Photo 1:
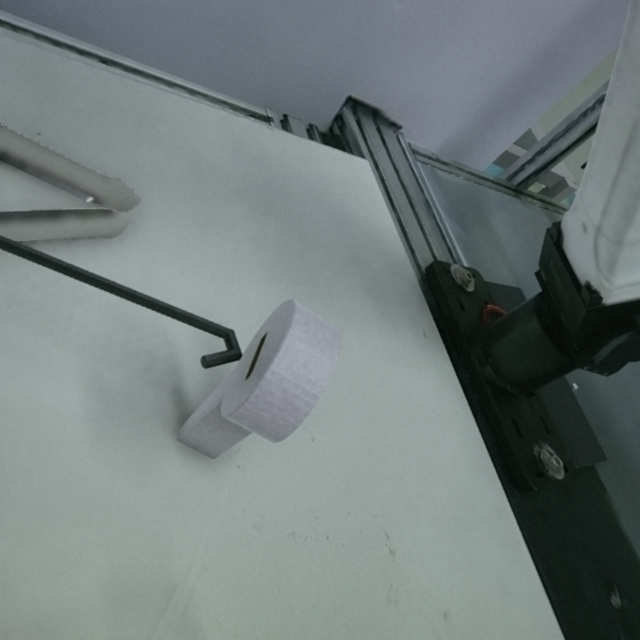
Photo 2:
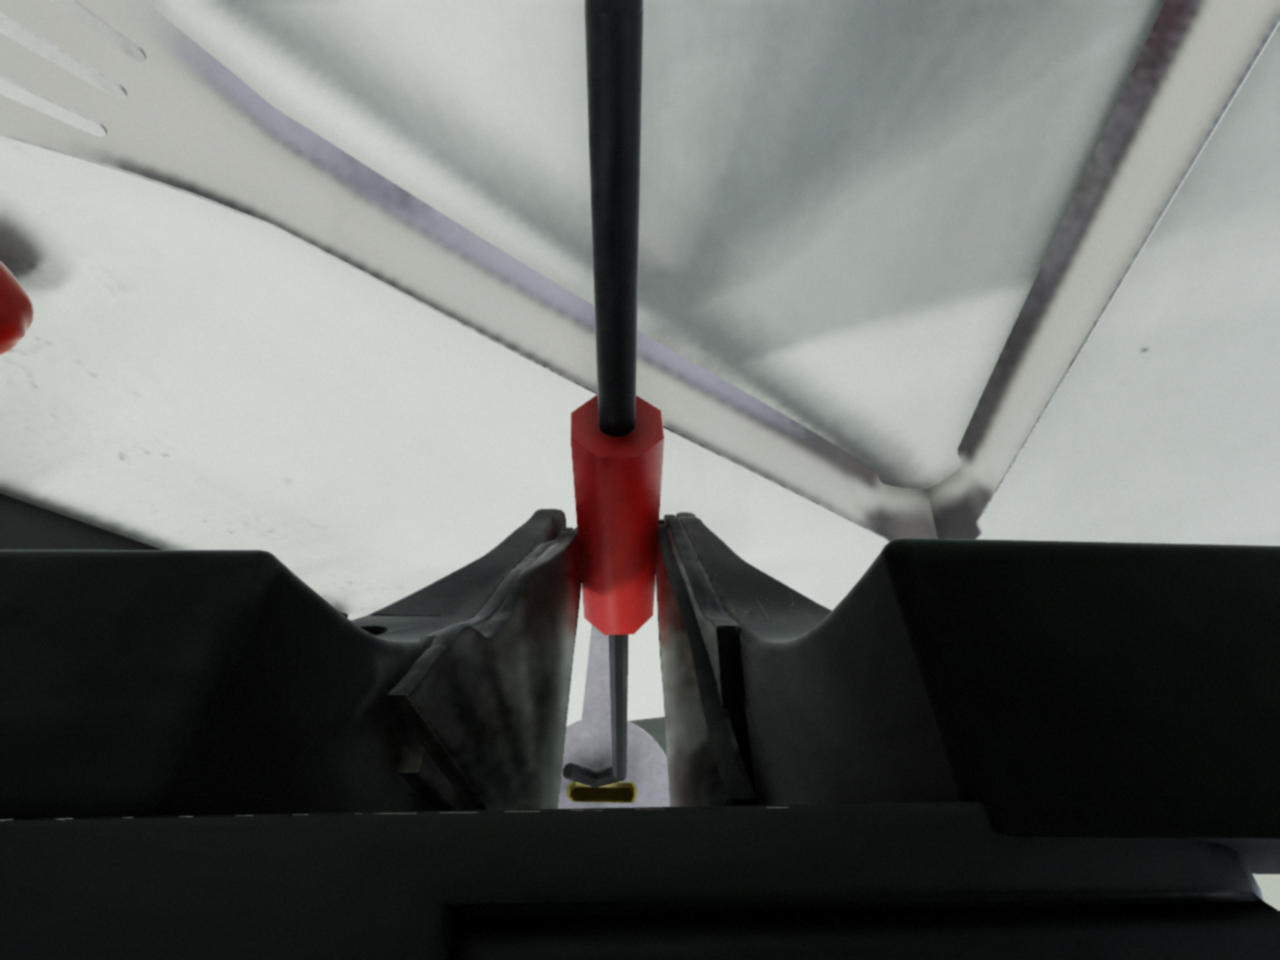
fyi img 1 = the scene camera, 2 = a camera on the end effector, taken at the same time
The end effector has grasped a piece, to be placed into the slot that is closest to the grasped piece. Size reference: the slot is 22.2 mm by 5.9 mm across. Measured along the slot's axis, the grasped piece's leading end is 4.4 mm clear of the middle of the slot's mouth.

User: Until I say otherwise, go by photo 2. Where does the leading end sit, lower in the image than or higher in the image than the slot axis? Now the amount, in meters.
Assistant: Higher, 0.003 m
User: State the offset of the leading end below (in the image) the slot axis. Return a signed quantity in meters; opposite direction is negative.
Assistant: -0.003
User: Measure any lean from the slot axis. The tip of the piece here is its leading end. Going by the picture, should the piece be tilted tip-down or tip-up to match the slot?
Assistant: tip-up
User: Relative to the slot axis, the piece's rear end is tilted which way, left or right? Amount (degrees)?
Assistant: Left, 2.5 degrees
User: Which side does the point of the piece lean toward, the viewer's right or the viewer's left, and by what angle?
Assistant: The viewer's right, 2.5°
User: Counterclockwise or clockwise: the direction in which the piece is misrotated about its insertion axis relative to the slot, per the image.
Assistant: counterclockwise
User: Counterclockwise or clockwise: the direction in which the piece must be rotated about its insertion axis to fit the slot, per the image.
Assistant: clockwise
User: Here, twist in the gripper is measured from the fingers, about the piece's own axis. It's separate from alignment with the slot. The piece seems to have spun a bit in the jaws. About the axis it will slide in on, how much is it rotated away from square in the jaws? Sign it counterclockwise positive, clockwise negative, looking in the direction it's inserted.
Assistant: 3.1°
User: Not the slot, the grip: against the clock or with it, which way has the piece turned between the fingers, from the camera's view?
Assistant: against
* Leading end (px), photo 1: (242, 356)
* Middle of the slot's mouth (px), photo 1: (256, 355)
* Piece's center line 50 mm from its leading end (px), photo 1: (112, 304)
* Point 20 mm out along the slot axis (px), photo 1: (210, 328)
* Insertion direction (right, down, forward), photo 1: [0.81, 0.52, 0.28]
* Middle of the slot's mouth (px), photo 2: (601, 792)
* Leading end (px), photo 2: (596, 782)
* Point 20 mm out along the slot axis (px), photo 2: (602, 783)
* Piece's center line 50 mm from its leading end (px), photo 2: (592, 722)
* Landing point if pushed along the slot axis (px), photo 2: (596, 784)
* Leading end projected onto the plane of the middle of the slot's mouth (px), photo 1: (251, 362)
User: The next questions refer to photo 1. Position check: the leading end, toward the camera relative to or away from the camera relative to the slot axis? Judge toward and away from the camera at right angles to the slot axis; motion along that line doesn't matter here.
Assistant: Away
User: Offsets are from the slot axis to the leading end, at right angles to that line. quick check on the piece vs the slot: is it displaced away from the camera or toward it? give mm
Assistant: away from the camera, 1 mm
